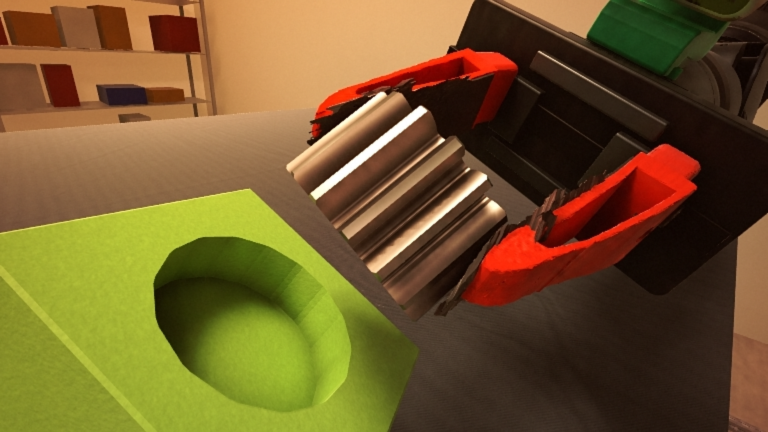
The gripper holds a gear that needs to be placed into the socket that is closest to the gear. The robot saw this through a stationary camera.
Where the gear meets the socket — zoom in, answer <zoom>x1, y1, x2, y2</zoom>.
<zoom>100, 12, 520, 432</zoom>
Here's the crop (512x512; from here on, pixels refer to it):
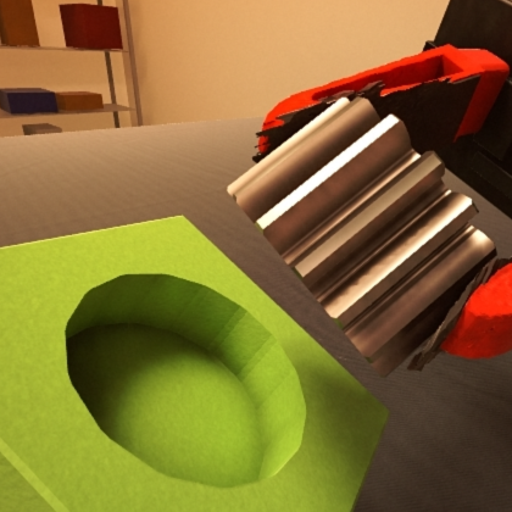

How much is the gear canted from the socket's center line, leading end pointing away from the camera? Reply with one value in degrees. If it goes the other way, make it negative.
-25

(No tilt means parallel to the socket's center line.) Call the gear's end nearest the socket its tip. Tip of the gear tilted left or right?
Left

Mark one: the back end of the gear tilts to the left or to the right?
right
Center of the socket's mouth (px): (202,363)
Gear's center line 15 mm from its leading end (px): (368,230)
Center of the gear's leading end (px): (304,284)

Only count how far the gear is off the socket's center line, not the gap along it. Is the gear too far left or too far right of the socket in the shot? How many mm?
Right, 5.0 mm

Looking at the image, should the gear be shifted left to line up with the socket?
Yes
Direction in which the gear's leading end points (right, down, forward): [-0.77, 0.63, -0.11]
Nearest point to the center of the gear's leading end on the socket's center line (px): (275,272)
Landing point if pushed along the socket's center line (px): (231,370)
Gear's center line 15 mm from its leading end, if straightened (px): (357,221)

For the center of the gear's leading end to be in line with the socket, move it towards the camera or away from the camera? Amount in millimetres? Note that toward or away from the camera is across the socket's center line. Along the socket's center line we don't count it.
3.6 mm towards

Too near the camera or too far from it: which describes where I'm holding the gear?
Too far from it.
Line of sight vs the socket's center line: 51 deg
